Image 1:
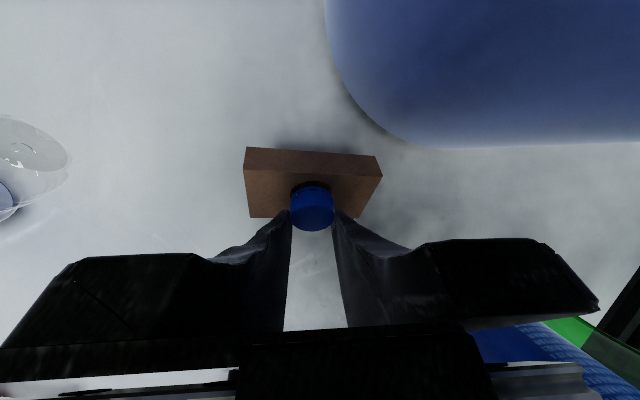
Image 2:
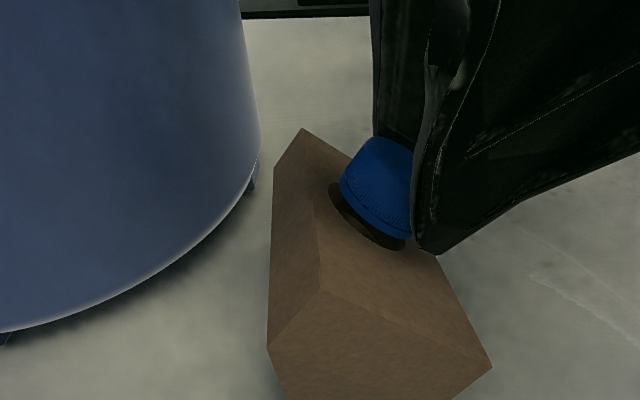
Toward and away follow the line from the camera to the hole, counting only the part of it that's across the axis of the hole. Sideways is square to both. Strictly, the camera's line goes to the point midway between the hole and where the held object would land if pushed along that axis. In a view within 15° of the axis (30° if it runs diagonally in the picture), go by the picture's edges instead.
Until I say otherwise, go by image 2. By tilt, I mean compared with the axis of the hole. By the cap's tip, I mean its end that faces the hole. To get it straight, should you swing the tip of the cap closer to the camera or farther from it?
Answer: closer
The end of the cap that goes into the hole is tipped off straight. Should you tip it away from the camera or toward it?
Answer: toward
